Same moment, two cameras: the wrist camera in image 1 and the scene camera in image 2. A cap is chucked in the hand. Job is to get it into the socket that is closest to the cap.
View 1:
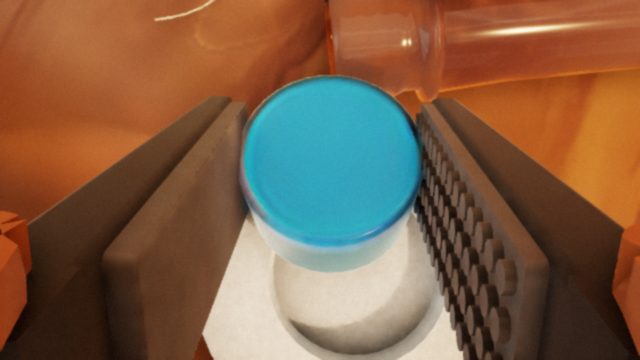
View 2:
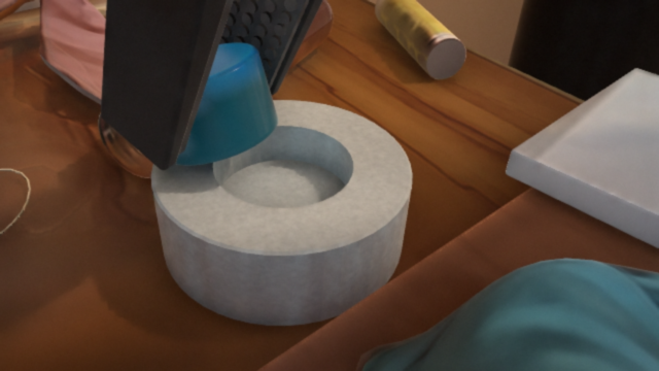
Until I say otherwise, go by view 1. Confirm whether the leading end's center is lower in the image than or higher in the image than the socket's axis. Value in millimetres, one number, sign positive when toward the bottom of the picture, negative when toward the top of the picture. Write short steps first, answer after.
Leading end at [330, 195], socket at [358, 275]
Gap along the axis ≈ 5.6 mm
Pushed straight in, it lands at [330, 197]
Its miss has a component of 78.3 px toward the top of the picture
Scale that way ≈ 4.76 px/mm
Offset = 78.3 / 4.76 = 16.4 mm
Answer: -16.4

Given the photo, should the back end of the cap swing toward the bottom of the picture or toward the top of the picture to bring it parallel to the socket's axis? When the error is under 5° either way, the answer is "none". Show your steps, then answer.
Leading end at [330, 195]
20 mm back along its center line: [330, 153]
If it were straight, that would be at [332, 188]
The difference has a component of 35.1 px toward the top of the picture
At about 5.87 px/mm, that's 35.1 / 5.87 = 6.0 mm
Its back end leans asin(6.0 / 20) = 17° that way, so its leading end points toward the bottom of the picture
Answer: Down

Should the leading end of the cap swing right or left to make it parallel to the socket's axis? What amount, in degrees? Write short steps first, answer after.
Leading end at [330, 195]
20 mm back along its center line: [330, 153]
If it were straight, that would be at [332, 188]
The difference has a component of 2.2 px left
At about 5.9 px/mm, that's 2.2 / 5.9 = 0.4 mm
Its back end leans asin(0.4 / 20) = 1° that way, so its leading end points right
Answer: Left, 1°
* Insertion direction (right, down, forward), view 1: [0.00, 0.09, 1.00]
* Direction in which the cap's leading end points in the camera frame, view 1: [0.02, 0.38, 0.92]
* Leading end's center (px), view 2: [220, 136]
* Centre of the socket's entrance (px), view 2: [283, 163]
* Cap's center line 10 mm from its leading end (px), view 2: [208, 102]
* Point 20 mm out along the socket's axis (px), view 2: [283, 98]
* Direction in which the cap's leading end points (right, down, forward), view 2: [0.23, 0.85, 0.48]
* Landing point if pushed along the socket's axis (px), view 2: [222, 153]

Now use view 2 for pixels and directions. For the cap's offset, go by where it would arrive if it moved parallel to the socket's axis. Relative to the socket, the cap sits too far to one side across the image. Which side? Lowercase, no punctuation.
left
